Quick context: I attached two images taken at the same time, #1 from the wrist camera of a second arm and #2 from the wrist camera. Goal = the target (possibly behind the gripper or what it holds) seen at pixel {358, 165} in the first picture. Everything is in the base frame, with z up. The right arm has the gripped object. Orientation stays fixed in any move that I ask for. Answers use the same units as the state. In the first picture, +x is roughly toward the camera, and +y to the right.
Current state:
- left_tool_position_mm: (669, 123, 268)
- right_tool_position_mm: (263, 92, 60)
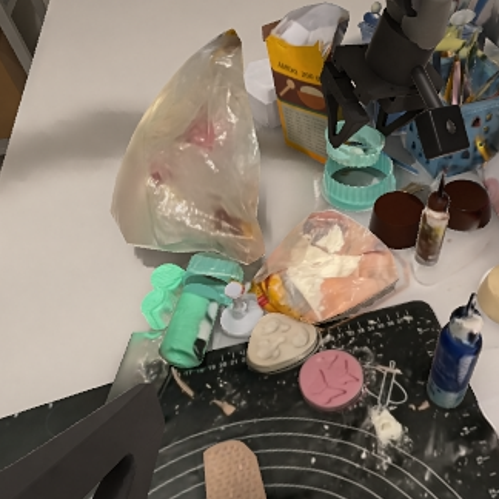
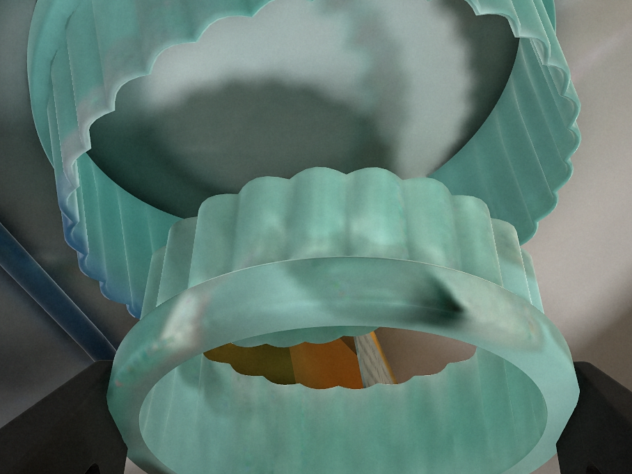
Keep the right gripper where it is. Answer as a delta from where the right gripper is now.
(0, 0, 0)
